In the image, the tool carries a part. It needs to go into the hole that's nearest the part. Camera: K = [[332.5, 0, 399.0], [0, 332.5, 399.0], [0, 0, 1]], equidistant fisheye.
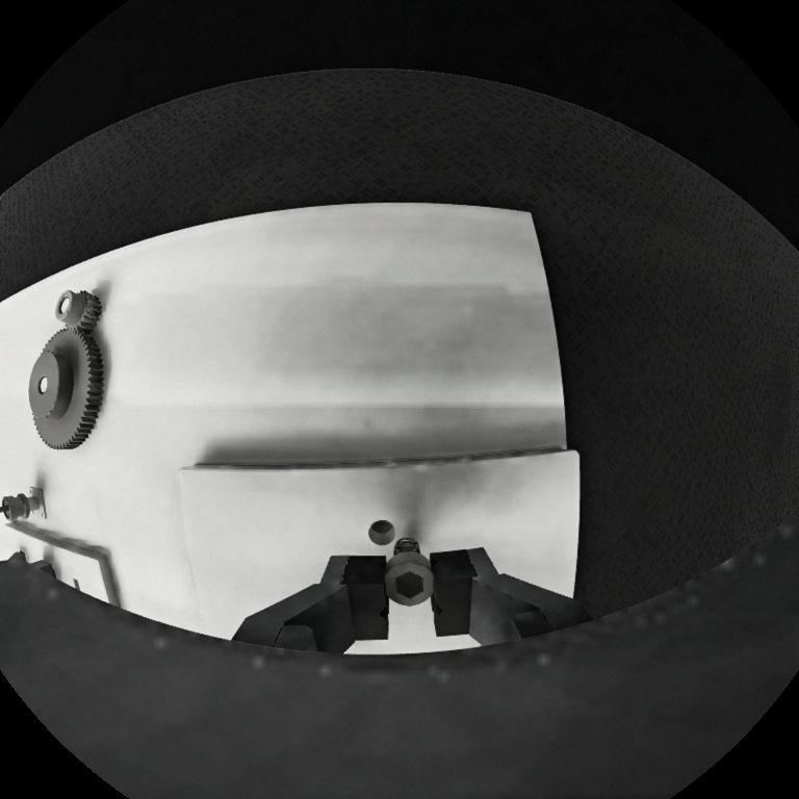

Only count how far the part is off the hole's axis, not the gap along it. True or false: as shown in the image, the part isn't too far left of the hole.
True
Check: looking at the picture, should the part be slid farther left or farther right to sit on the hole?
Farther left
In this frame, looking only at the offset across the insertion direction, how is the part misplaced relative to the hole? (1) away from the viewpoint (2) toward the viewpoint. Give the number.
1
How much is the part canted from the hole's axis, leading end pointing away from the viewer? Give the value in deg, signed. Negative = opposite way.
1
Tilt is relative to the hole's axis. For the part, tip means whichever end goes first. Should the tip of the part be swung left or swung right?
It should be swung left.
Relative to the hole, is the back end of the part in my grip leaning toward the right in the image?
No
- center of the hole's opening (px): x=382, y=532
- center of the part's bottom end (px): x=406, y=548
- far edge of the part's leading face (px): x=408, y=559
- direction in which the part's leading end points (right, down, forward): [-0.01, 0.11, 0.99]
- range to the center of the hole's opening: 11.4 cm
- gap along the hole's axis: 4 mm
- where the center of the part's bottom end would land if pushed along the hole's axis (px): x=405, y=544
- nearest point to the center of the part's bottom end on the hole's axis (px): x=382, y=536
